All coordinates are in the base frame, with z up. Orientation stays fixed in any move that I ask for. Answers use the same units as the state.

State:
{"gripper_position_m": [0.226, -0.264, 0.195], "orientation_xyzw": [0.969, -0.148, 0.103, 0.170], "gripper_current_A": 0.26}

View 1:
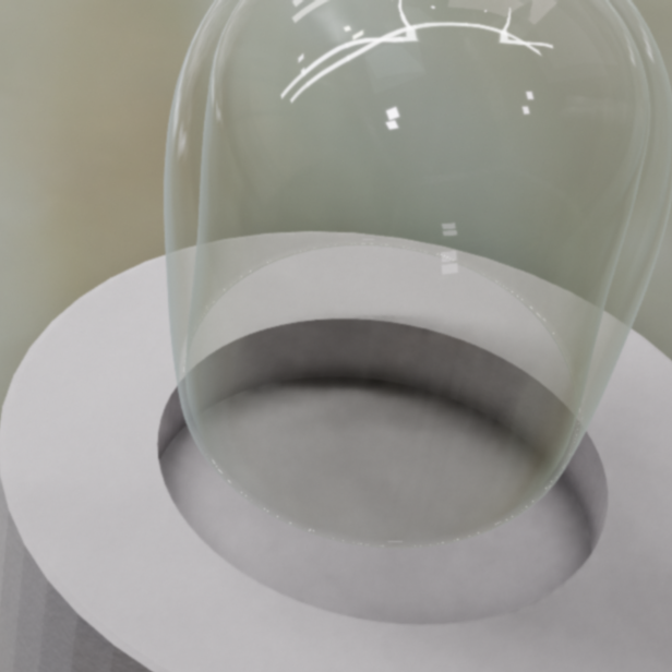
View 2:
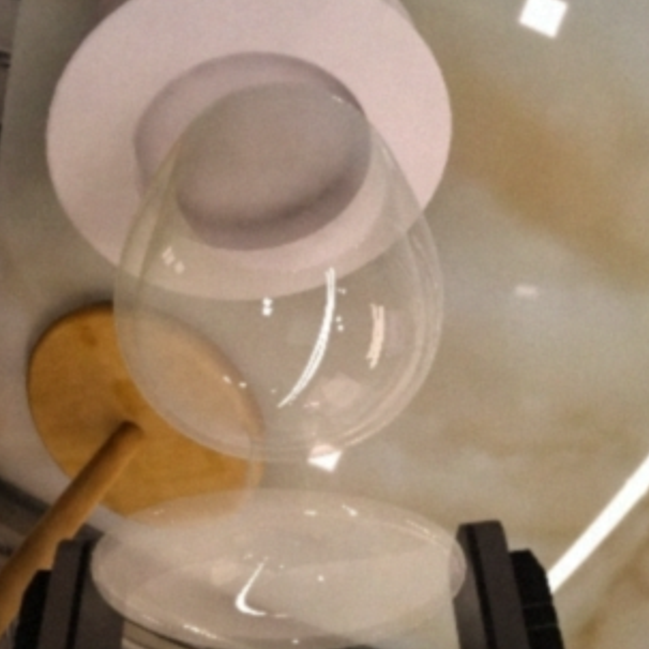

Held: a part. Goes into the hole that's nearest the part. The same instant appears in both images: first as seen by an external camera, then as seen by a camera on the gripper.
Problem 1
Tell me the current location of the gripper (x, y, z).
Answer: [0.226, -0.264, 0.195]

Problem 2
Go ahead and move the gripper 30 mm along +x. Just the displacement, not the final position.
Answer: [0.030, 0.000, 0.000]
